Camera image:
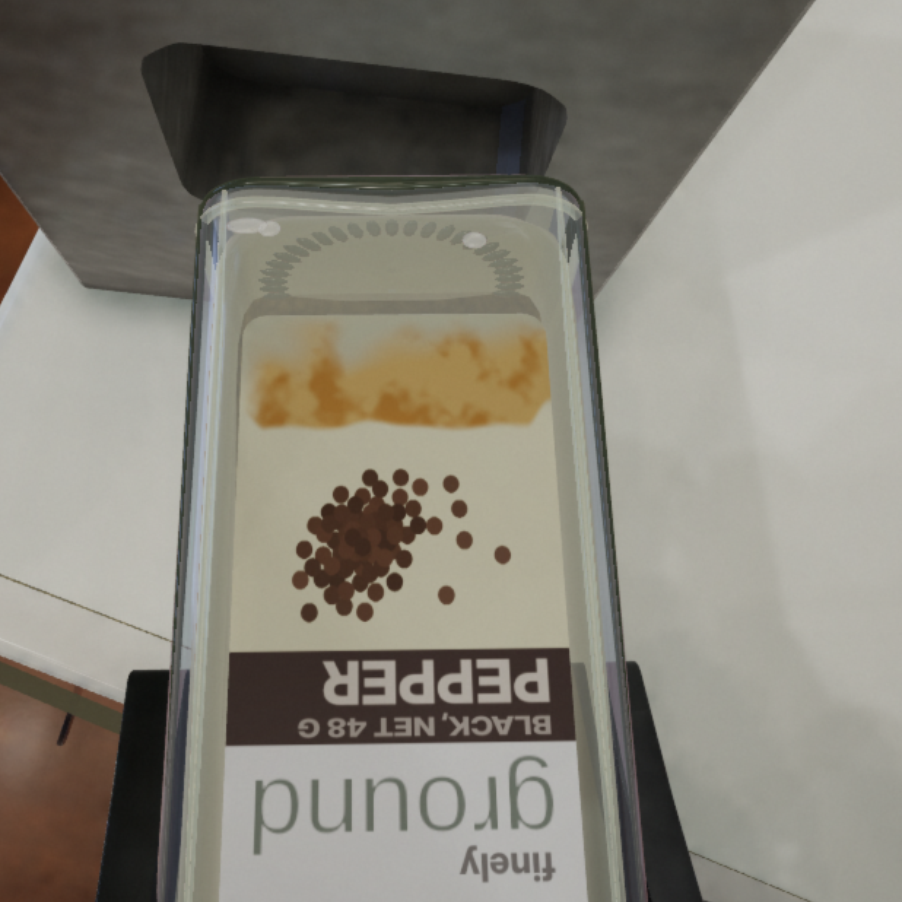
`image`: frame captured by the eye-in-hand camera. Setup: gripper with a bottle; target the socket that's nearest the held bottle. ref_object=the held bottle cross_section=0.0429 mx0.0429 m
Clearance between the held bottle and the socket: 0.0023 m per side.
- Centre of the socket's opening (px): (354, 156)
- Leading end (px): (391, 260)
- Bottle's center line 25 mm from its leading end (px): (394, 454)
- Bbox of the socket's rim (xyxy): [127, 35, 582, 242]
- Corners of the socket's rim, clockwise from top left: (127, 35), (582, 88), (515, 242), (188, 205)
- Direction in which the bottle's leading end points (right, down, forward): [-0.02, -0.92, 0.39]
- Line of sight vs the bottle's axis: 61.4°
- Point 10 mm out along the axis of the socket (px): (345, 231)
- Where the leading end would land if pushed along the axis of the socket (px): (401, 162)
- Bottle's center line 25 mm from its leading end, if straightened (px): (369, 462)

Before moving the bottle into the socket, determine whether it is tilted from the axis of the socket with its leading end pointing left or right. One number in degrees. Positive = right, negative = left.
-6.0

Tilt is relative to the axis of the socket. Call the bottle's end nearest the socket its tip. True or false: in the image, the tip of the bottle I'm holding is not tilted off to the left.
False

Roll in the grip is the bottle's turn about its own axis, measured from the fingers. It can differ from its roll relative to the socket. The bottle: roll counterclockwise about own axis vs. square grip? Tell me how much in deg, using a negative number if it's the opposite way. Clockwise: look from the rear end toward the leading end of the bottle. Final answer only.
+1.5

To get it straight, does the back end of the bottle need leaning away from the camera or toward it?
Away from the camera

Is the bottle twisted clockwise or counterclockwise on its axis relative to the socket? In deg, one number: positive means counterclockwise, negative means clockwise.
+2.5
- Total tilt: 11.7°
